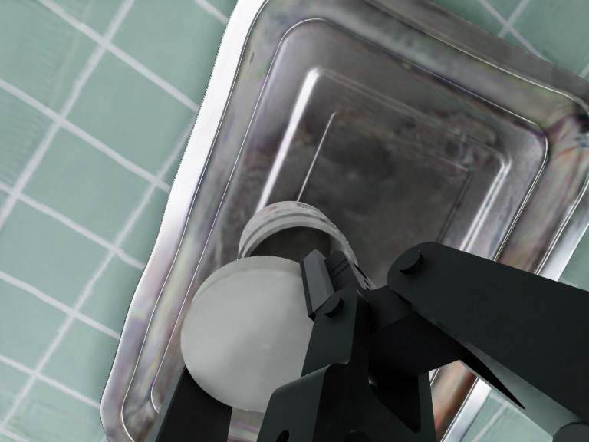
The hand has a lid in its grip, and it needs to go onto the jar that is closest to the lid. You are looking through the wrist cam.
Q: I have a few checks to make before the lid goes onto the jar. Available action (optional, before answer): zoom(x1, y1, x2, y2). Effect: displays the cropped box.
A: zoom(120, 102, 460, 442)
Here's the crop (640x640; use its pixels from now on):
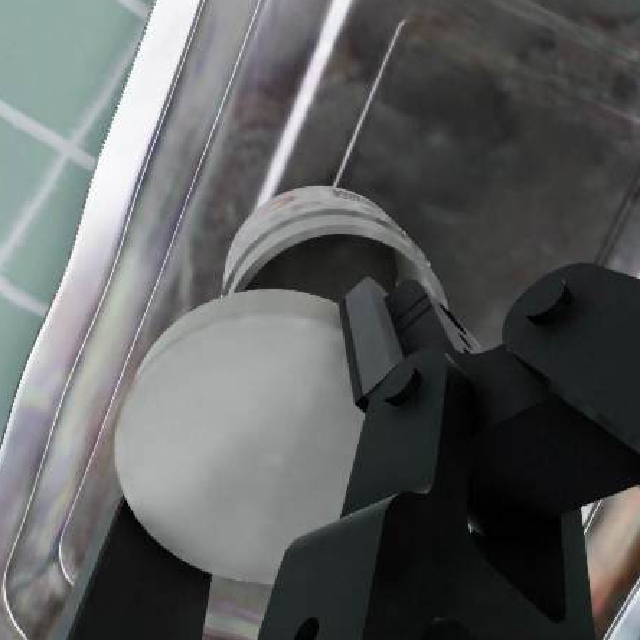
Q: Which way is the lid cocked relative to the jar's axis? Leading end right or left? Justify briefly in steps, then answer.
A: Leading end at (272, 421)
10 mm back along its center line: (270, 453)
If it were straight, that would be at (274, 449)
The difference has a component of 4.6 px left
At about 5.8 px/mm, that's 4.6 / 5.8 = 0.8 mm
Its back end leans asin(0.8 / 10) = 5° that way, so its leading end points right
=> Right
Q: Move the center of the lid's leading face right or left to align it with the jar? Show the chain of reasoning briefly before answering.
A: Leading end at (272, 421), jar at (338, 337)
Gap along the axis ≈ 8.9 mm
Pushed straight on, it lands at (271, 399)
Its miss has a component of 77.0 px left
Scale that way ≈ 5.0 px/mm
Offset = 77.0 / 5.0 = 15.4 mm
=> Right
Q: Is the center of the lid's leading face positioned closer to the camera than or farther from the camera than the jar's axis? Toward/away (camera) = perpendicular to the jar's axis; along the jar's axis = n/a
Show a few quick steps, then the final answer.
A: Leading end at (272, 421), jar at (338, 337)
Gap along the axis ≈ 8.9 mm
Pushed straight on, it lands at (271, 399)
Its miss has a component of 47.9 px farther from the camera
Scale that way ≈ 4.65 px/mm
Offset = 47.9 / 4.65 = 10.3 mm
=> Farther
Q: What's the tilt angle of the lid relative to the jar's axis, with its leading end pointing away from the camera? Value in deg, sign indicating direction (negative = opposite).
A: -3
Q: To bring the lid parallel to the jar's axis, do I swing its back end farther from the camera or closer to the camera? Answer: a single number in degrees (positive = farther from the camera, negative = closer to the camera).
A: -3
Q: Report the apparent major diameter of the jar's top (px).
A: 230
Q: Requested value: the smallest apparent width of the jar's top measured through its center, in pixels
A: 214
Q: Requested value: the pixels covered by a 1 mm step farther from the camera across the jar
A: 4.7
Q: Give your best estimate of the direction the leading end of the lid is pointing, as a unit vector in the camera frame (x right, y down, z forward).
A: [-0.04, -0.27, 0.96]
